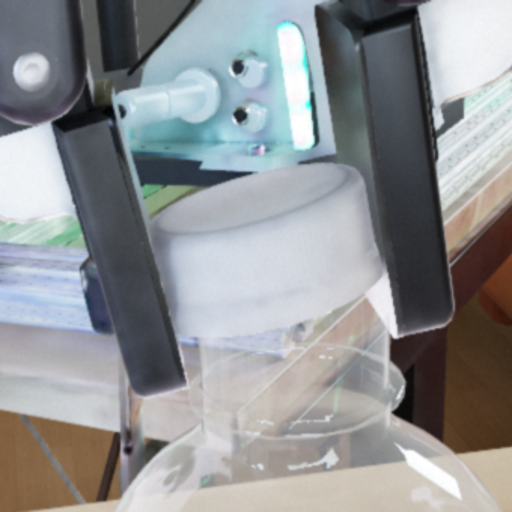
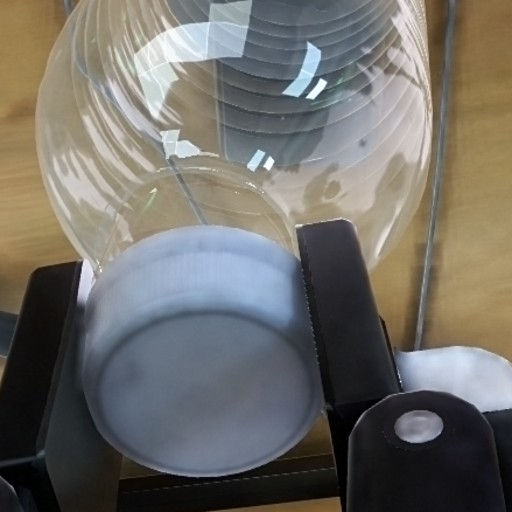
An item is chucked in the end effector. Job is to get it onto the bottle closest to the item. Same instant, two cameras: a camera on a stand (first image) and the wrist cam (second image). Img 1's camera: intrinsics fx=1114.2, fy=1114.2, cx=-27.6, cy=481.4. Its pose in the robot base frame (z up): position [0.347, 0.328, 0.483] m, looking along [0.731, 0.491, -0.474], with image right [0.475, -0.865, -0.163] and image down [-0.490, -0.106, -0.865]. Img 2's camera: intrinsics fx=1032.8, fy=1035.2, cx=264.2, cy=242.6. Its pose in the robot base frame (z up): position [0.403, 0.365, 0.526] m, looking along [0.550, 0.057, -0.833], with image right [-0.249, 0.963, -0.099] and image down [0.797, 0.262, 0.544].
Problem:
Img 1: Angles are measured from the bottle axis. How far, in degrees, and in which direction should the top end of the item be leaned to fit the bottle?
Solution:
9° to the right
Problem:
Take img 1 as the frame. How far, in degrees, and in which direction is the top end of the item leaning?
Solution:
9° to the left
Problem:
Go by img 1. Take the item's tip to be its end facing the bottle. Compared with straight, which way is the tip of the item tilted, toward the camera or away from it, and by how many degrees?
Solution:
Toward the camera, 2°
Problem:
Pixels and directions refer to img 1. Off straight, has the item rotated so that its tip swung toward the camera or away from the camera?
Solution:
Toward the camera
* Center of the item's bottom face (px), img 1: (268, 291)
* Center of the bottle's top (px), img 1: (292, 379)
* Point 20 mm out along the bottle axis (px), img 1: (288, 231)
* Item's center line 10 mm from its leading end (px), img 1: (251, 215)
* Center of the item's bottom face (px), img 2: (205, 324)
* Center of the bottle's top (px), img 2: (199, 265)
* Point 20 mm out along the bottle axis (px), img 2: (171, 366)
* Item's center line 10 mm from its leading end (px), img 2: (207, 382)
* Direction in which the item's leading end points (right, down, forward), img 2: [-0.06, -0.57, 0.82]
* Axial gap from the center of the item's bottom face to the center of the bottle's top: 12.4 mm
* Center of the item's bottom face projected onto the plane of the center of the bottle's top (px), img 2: (219, 265)
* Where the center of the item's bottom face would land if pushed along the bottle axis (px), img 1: (271, 380)
